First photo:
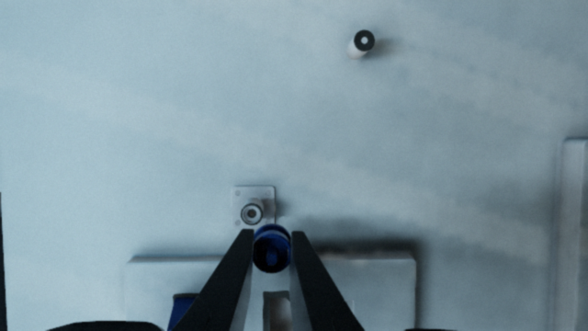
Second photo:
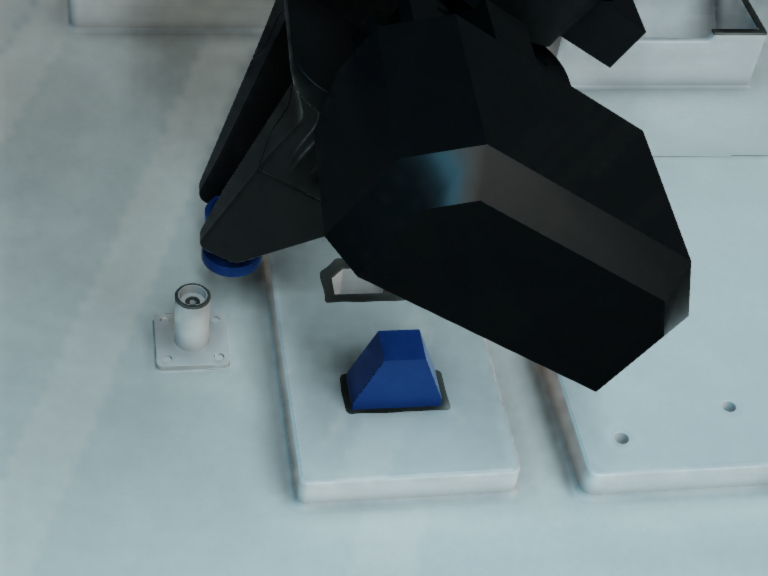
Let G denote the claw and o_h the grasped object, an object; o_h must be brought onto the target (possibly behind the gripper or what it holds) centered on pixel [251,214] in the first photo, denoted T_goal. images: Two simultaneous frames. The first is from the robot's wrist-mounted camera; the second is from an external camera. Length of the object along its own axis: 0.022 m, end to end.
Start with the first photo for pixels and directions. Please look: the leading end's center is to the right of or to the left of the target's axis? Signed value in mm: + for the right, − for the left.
+7.4

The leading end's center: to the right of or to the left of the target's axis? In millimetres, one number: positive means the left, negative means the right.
-7.4

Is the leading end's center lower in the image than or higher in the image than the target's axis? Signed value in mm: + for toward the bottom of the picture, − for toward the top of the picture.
+9.6

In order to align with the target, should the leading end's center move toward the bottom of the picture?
No

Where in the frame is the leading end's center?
(271, 242)

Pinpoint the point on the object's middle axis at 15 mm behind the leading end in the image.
(271, 254)

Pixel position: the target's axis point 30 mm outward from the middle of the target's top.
(247, 233)

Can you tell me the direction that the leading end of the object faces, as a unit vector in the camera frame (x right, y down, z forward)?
[-0.06, -0.07, 1.00]

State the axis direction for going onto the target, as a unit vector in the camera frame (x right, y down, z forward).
[-0.05, -0.08, 1.00]

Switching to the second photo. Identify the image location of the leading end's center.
(231, 257)

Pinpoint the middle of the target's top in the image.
(192, 294)

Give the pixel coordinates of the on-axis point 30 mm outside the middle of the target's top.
(195, 199)

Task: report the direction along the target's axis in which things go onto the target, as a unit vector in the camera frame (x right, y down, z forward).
[-0.11, 0.71, 0.70]

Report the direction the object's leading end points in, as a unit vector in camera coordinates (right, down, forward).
[-0.11, 0.71, 0.70]

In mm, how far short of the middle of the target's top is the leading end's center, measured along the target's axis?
4.8 mm

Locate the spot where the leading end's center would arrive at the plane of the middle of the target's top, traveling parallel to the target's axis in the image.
(230, 271)

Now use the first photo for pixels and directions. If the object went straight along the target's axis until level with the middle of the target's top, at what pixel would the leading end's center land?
(271, 239)
